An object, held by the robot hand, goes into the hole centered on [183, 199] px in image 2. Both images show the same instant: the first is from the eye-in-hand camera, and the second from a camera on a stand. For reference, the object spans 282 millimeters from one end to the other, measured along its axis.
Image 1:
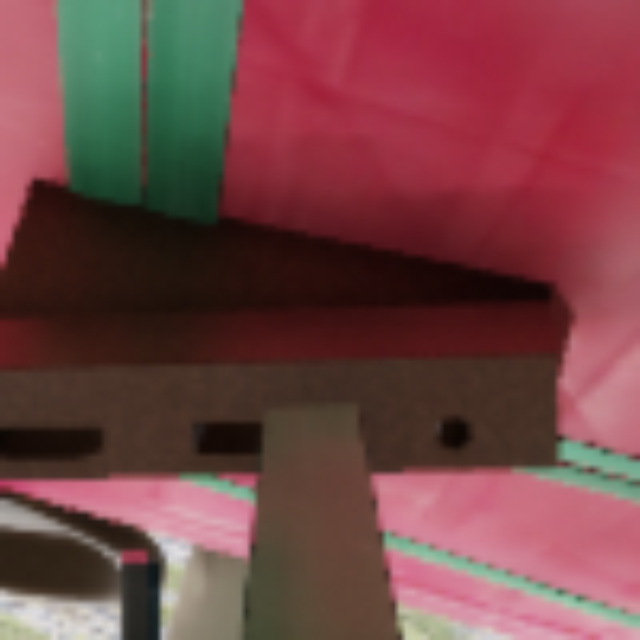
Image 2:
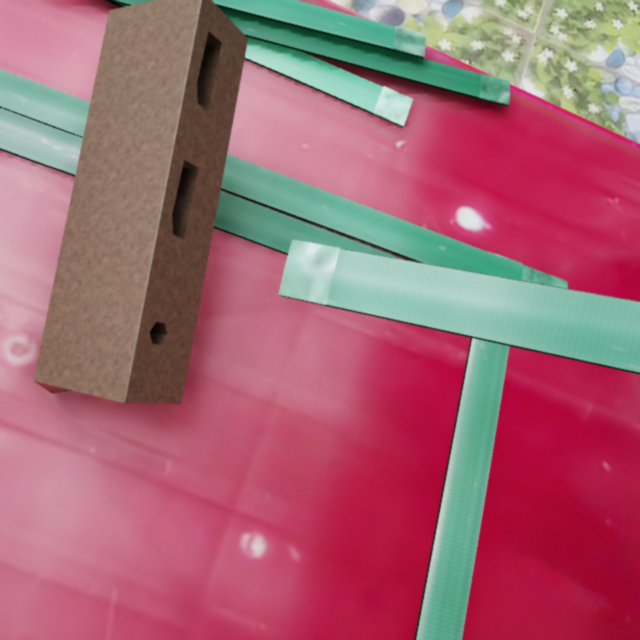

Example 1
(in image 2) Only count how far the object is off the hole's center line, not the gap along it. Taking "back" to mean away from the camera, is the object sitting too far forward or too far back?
too far back
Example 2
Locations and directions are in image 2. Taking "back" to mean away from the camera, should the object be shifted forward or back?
forward
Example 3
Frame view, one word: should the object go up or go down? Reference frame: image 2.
up
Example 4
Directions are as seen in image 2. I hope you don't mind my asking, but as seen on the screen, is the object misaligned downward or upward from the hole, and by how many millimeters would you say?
Downward, 16.9 mm
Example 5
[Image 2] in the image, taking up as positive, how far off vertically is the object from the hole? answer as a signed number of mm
-16.9 mm
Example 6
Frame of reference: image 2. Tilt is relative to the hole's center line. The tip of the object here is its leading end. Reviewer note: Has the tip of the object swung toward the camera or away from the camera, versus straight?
The tip has swung 7° toward the camera.
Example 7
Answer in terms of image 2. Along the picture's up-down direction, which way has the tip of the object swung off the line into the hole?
Upward
